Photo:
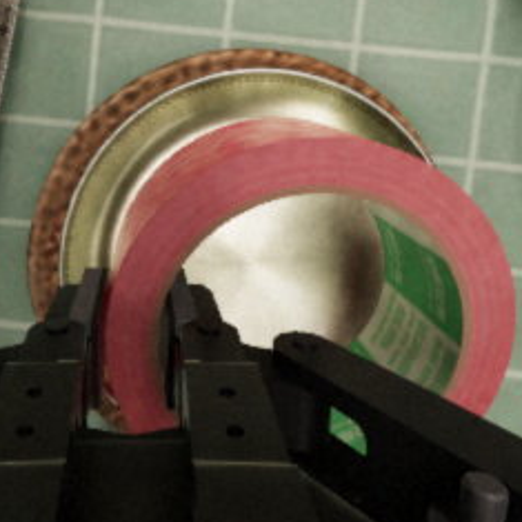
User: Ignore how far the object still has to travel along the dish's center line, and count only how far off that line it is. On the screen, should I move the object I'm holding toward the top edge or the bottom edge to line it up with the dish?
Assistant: bottom

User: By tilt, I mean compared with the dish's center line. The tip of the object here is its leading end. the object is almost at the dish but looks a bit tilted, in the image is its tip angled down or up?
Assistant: its tip is angled up.
